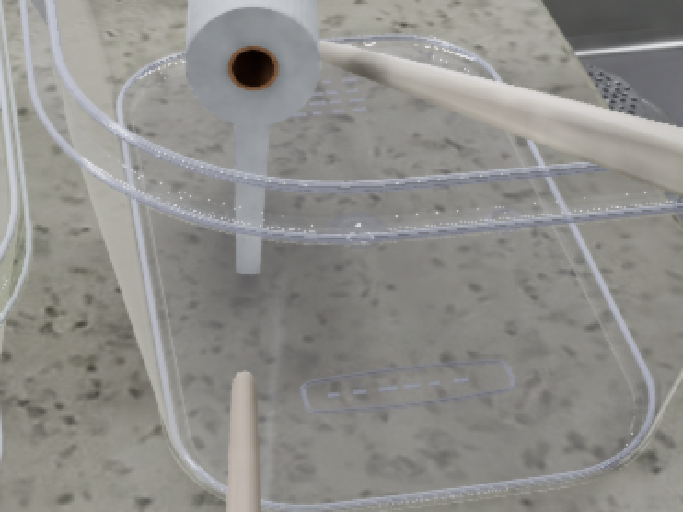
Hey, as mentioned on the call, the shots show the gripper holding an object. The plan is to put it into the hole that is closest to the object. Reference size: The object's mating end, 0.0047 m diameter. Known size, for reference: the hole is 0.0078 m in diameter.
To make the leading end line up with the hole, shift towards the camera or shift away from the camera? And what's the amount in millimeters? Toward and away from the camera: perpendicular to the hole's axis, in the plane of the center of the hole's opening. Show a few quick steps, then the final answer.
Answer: Leading end at (244, 375), hole at (253, 68)
Gap along the axis ≈ 84.8 mm
Pushed straight in, it lands at (244, 57)
Its miss has a component of 10.9 px towards the camera
Scale that way ≈ 4.86 px/mm
Offset = 10.9 / 4.86 = 2.2 mm
Answer: 2.2 mm away
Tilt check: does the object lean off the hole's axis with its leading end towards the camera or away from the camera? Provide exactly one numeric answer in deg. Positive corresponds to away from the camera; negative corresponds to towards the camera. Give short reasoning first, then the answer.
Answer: If it were straight, the object would be seen about 43° from end-on
It's seen about 42° from end-on
Its rear end leans 43 - 42 = 1° towards the camera, so its leading end points away from the camera
Answer: 1
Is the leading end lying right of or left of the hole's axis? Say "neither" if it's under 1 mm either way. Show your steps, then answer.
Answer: Leading end at (244, 375), hole at (253, 68)
Gap along the axis ≈ 84.8 mm
Pushed straight in, it lands at (244, 57)
Its miss has a component of 8.9 px left
Scale that way ≈ 5.46 px/mm
Offset = 8.9 / 5.46 = 1.6 mm
Answer: Left
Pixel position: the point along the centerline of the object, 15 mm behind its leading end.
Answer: (244, 450)
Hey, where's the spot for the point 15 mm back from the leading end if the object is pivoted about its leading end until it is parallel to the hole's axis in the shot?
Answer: (244, 451)
